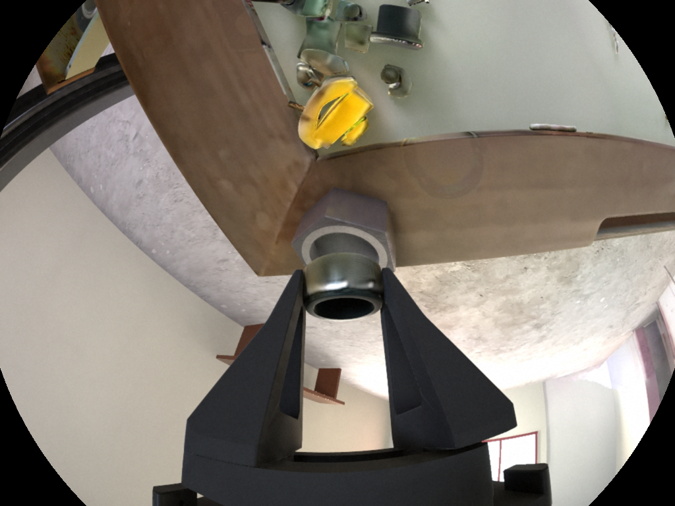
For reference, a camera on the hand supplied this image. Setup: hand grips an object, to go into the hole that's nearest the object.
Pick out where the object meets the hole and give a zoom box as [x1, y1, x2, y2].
[260, 150, 480, 370]
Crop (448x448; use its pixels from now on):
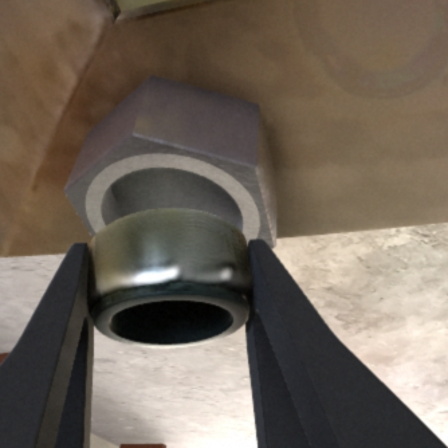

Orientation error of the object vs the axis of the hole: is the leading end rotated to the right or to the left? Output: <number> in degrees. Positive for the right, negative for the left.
-12

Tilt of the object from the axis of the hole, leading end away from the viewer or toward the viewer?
toward

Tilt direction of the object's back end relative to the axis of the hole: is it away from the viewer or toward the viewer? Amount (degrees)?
away, 7 deg

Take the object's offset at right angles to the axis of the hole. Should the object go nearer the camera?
No

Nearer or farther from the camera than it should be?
nearer

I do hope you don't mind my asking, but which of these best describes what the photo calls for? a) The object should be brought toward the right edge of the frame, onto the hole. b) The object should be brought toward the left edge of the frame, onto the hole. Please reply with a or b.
b

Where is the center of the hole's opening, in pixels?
(171, 220)

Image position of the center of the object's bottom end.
(167, 249)

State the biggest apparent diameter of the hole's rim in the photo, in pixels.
143 px

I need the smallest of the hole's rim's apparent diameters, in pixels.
95 px

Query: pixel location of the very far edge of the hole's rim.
(162, 262)

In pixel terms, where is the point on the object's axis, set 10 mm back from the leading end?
(169, 290)

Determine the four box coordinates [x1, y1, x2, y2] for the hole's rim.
[100, 167, 243, 264]

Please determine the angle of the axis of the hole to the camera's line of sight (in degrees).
49 deg

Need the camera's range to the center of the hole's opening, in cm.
13.1 cm

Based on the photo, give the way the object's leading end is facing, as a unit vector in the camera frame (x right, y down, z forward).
[-0.03, -0.83, 0.56]

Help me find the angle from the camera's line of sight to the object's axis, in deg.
61 deg

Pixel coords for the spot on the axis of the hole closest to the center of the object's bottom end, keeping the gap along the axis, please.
(160, 275)

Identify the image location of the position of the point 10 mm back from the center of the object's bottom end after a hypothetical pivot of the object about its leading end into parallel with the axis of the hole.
(160, 286)

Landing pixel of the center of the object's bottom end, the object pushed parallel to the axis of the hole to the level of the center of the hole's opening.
(178, 193)
